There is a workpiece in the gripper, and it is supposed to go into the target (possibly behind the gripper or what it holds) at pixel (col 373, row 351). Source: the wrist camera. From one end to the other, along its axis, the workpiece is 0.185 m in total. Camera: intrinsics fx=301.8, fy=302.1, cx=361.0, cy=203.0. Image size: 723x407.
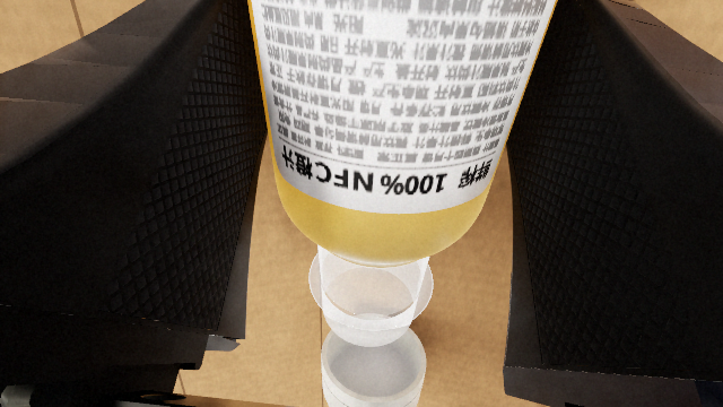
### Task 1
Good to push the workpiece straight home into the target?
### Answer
Not yet. Tilt the workpiece's back end 14° away from the viewer, pivoting on its leading end. Move the workpiece 3.5 mm to the right and 5.8 mm toward the viewer. Then push it straight in.
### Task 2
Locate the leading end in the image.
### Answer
(368, 302)
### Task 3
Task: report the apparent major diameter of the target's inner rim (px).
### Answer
95 px
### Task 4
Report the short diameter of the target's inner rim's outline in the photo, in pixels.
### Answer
80 px
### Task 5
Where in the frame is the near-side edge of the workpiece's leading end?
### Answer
(363, 346)
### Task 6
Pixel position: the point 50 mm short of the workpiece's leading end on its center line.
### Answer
(378, 192)
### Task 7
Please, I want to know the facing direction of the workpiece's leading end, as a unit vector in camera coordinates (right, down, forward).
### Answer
[-0.04, 0.80, 0.60]
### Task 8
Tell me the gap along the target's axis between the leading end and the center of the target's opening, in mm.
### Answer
17.9 mm
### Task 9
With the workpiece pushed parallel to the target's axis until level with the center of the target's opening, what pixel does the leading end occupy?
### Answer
(365, 337)
